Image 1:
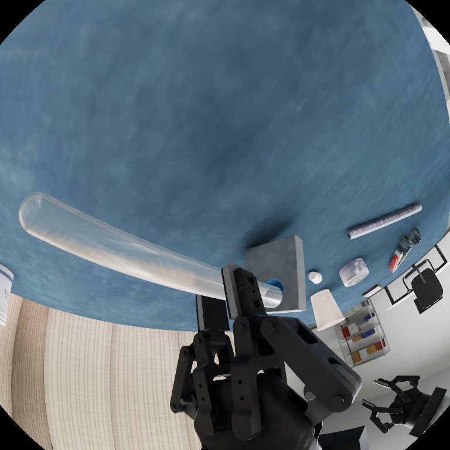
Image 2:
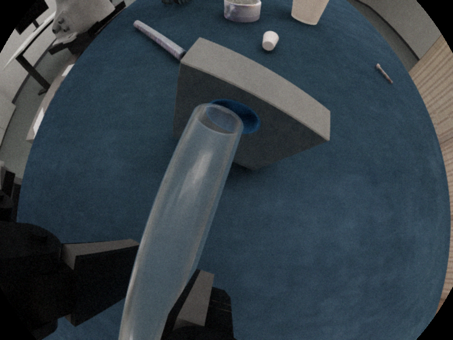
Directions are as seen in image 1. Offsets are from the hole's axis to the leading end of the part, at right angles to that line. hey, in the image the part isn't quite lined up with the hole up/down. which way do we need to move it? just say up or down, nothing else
up

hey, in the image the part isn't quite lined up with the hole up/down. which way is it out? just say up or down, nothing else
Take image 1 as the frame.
down

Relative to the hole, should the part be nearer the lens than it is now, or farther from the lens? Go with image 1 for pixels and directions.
Farther

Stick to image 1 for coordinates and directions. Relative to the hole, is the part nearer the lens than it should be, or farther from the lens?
Nearer
